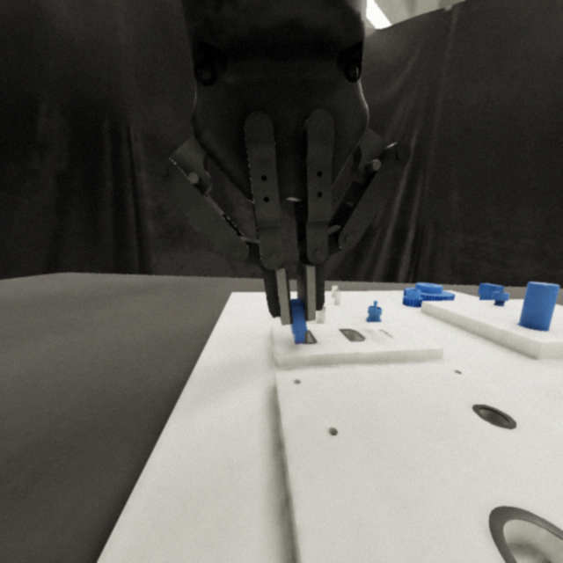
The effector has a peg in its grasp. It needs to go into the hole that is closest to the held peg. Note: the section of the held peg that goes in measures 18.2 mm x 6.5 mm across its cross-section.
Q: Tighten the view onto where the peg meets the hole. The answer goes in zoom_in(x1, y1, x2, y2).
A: zoom_in(250, 260, 360, 370)
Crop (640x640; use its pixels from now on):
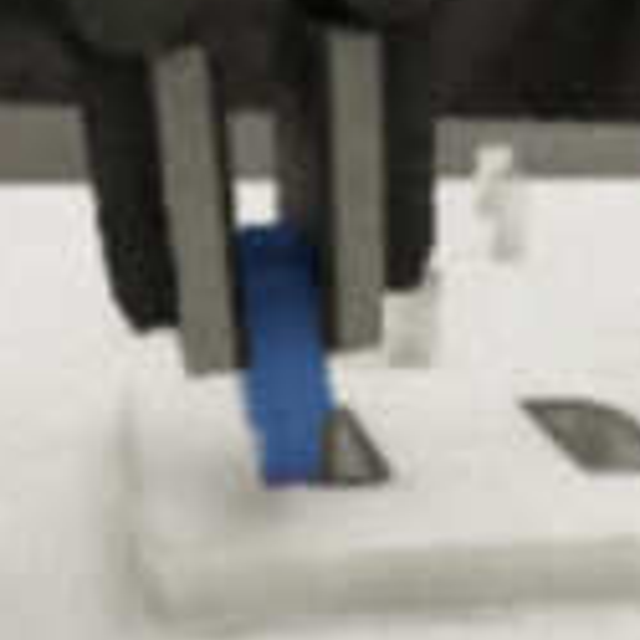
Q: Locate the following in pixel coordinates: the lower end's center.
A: (275, 435)
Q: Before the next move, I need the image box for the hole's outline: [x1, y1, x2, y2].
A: [284, 410, 376, 478]
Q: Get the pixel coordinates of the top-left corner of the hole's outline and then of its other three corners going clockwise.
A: (284, 412), (338, 410), (376, 476), (316, 478)
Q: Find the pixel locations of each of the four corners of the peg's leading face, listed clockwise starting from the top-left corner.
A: (235, 395), (284, 387), (320, 481), (265, 490)
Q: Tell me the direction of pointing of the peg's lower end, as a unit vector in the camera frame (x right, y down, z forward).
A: [0.08, 0.91, 0.41]
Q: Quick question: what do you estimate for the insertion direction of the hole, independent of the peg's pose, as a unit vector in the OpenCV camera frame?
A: [-0.02, 0.98, 0.18]
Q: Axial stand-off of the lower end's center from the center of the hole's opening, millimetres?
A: 5 mm
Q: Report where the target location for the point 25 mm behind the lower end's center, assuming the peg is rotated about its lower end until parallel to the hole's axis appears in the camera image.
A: (282, 235)
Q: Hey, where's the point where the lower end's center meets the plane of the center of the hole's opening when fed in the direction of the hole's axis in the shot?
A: (274, 476)
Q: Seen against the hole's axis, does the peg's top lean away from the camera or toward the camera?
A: Toward
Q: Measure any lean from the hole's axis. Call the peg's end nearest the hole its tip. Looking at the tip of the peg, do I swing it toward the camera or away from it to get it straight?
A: Toward
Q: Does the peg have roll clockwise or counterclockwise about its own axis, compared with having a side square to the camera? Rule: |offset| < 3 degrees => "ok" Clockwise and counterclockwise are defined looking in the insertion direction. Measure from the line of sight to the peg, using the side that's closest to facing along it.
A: Counterclockwise
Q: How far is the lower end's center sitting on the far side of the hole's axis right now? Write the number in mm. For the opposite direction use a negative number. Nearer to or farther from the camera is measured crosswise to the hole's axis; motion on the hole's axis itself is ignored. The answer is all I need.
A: -10
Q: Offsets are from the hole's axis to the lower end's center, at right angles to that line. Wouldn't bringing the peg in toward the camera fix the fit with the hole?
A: No
